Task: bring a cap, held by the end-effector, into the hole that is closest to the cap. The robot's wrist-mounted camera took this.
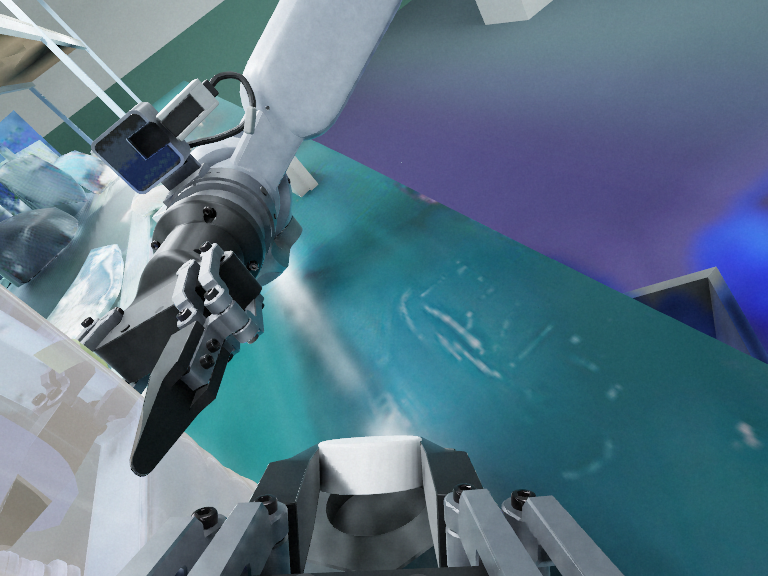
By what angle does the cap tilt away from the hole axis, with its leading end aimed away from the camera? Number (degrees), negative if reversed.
-27
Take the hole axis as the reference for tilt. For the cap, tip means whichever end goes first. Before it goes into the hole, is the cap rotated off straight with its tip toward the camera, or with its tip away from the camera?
It's rotated with its tip toward the camera.
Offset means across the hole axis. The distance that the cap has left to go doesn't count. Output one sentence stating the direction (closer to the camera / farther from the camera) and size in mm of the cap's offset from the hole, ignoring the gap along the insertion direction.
The cap is 8 mm closer to the camera.
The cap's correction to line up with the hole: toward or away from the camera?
Away
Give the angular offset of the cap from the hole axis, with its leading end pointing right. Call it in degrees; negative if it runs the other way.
-12
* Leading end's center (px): (372, 485)
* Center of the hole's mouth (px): (378, 495)
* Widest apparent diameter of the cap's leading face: 107 px
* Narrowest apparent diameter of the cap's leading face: 16 px
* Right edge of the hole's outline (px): (429, 480)
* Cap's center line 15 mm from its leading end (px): (370, 440)
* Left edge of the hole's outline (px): (325, 511)
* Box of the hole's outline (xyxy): [326, 462, 430, 536]
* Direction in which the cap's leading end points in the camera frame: [0.05, 0.97, -0.23]
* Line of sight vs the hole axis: 54°
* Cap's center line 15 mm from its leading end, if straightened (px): (362, 447)
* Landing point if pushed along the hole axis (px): (378, 510)
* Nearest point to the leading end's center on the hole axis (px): (372, 471)
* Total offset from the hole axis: 8 mm
